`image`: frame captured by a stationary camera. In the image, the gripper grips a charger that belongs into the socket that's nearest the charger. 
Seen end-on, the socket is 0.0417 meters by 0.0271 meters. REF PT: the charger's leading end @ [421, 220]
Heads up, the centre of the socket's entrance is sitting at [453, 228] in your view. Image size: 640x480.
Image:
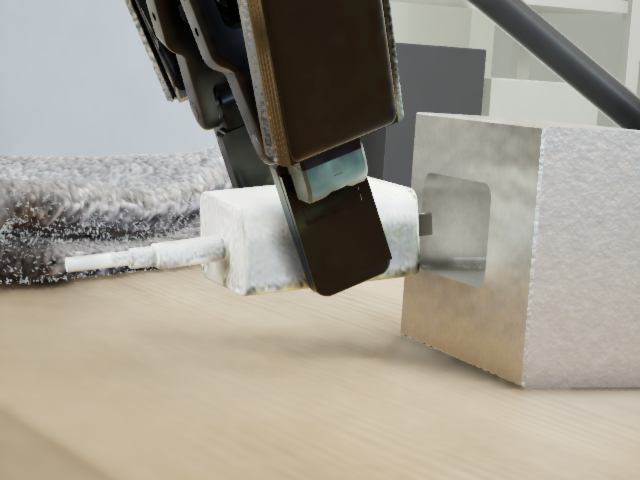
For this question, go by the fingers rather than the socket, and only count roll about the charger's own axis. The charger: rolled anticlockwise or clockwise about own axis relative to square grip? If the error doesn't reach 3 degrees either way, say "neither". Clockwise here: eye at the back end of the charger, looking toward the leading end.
Anticlockwise
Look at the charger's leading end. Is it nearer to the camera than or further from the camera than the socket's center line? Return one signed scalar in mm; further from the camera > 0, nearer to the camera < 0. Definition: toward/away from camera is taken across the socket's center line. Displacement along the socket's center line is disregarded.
9.5
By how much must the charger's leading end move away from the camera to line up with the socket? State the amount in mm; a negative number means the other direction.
-9.5
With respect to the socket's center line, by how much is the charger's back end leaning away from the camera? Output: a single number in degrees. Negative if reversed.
1
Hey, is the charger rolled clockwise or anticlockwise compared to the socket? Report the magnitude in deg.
Clockwise, 1 degree
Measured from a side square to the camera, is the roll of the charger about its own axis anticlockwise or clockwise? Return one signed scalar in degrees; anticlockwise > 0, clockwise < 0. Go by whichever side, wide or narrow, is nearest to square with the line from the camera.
-10
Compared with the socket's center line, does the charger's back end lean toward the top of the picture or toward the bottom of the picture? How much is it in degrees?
Down, 8 degrees
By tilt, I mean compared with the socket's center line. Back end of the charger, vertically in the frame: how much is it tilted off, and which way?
8°, down
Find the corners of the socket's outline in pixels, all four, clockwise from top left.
[424, 171], [492, 184], [483, 290], [417, 268]
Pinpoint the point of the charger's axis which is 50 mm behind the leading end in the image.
[245, 239]
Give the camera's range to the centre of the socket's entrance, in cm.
43.3 cm
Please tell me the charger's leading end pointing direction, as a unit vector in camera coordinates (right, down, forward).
[0.94, -0.10, 0.33]
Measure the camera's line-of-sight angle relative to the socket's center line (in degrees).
65 degrees
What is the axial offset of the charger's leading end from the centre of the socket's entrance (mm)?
4.9 mm
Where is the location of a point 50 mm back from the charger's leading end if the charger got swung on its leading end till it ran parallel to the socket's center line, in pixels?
[245, 214]
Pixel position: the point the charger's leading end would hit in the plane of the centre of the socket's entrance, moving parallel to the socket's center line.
[438, 220]
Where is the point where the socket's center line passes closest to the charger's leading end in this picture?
[436, 227]
